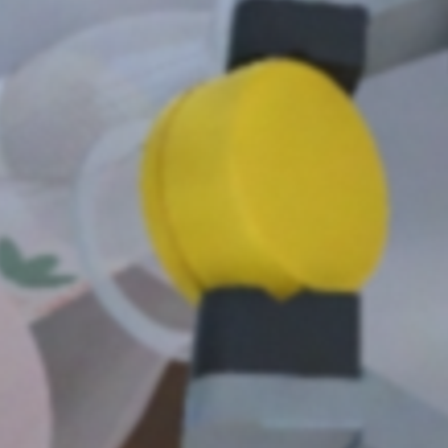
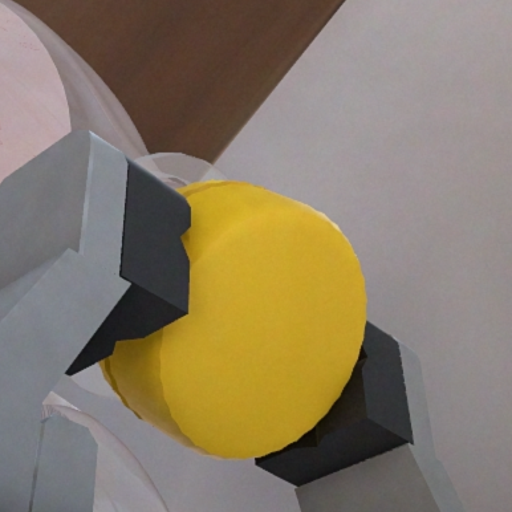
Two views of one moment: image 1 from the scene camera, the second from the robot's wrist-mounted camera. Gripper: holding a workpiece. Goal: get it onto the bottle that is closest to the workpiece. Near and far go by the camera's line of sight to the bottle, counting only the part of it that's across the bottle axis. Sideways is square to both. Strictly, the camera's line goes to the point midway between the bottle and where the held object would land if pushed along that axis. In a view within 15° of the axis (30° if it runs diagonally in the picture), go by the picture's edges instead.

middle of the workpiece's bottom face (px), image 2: (204, 301)
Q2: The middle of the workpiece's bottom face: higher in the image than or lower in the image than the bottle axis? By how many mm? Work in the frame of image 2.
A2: 0.0 mm
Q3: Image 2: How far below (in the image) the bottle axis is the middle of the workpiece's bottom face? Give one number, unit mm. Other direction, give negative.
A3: 0.0
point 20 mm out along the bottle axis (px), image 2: (268, 331)
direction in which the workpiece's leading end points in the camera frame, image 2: [-0.61, -0.15, 0.78]
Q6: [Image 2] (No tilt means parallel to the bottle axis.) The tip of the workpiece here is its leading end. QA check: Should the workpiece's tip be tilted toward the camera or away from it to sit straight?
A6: The tip should be tilted 10° toward the camera.
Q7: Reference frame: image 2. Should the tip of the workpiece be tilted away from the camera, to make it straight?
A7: No
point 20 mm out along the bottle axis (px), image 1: (298, 164)
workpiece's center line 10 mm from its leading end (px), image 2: (250, 324)
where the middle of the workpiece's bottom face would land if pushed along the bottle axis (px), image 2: (160, 280)
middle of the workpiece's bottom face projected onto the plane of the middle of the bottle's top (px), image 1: (185, 231)
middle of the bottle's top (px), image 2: (160, 280)
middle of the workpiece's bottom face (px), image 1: (233, 203)
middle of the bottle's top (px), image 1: (185, 230)
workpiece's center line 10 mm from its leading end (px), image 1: (292, 182)
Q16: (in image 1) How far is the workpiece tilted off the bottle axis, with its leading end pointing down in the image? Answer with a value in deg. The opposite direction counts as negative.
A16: -8
